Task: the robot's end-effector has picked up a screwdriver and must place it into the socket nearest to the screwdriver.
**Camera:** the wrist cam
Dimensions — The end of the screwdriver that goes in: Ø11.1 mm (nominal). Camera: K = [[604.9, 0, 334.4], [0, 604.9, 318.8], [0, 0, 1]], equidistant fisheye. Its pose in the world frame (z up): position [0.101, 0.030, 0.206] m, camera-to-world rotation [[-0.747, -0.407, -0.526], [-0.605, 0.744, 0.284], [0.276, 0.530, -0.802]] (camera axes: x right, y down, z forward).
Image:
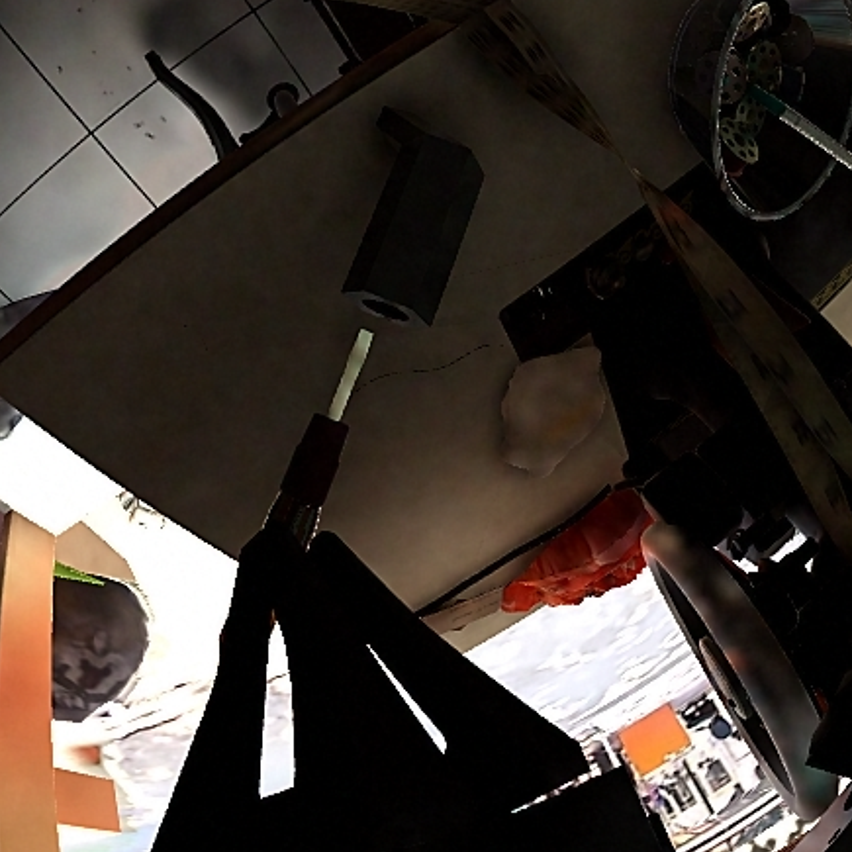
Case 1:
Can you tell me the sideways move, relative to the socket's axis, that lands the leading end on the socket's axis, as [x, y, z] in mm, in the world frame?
[-2.8, 0.1, -0.2]
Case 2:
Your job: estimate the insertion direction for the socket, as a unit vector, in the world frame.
[-0.01, -0.85, -0.53]
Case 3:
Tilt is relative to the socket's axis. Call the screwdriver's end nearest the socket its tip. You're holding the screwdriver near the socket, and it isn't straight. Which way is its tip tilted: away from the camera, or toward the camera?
toward
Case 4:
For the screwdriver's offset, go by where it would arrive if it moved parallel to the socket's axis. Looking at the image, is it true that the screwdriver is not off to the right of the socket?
Yes
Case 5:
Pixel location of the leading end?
x=367, y=331
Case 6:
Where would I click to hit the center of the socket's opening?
x=385, y=310
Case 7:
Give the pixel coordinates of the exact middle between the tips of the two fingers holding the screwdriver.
x=287, y=539
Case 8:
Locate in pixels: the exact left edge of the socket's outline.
x=361, y=300
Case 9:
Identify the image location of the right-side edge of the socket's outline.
x=409, y=319
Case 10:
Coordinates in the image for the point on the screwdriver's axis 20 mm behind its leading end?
x=336, y=410
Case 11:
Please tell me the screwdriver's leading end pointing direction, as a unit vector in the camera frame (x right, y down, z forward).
[0.37, -0.92, 0.12]
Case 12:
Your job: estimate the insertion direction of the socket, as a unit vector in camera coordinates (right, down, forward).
[0.37, -0.91, 0.19]
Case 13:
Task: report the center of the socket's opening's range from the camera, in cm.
14.5 cm
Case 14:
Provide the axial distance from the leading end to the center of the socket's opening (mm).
6.8
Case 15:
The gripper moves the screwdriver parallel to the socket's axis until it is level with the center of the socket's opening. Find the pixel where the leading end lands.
x=377, y=305
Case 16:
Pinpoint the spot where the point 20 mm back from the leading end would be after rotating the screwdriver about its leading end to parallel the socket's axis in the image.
x=335, y=410
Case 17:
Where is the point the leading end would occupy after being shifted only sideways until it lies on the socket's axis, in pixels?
x=375, y=336
